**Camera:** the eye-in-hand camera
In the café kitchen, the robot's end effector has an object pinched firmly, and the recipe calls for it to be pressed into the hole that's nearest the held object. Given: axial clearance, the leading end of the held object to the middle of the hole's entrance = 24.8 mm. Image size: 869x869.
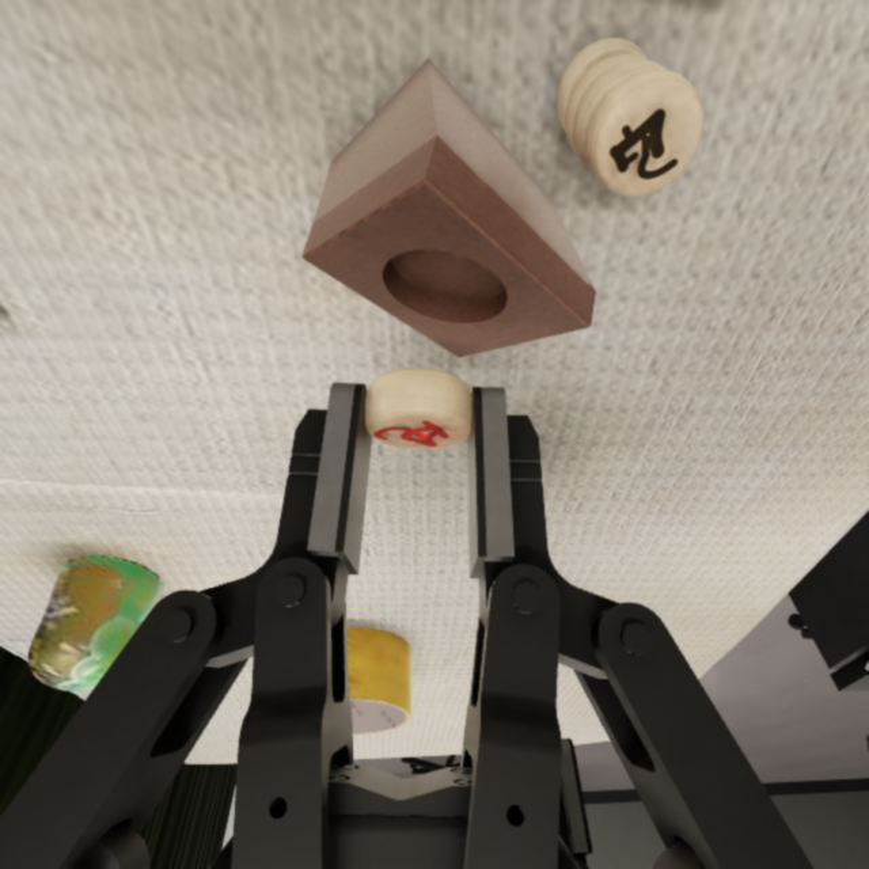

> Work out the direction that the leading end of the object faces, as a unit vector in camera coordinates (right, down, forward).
[0.03, -0.93, 0.36]
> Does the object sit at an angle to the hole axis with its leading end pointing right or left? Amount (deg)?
10.3° left
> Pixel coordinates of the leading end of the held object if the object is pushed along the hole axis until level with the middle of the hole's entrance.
(442, 296)
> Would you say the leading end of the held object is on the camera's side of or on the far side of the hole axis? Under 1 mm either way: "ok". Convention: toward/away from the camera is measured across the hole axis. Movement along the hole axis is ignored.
far side
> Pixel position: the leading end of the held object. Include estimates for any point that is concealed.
(420, 389)
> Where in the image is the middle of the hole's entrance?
(444, 290)
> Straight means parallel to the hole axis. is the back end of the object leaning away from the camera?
no
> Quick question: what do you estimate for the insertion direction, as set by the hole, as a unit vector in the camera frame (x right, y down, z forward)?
[0.22, -0.94, 0.27]
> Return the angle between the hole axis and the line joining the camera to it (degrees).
59.2
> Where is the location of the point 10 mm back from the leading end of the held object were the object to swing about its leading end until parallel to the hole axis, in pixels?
(410, 429)
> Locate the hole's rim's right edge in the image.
(505, 306)
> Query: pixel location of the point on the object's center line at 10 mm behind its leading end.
(418, 429)
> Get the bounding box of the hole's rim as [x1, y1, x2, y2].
[382, 249, 507, 323]
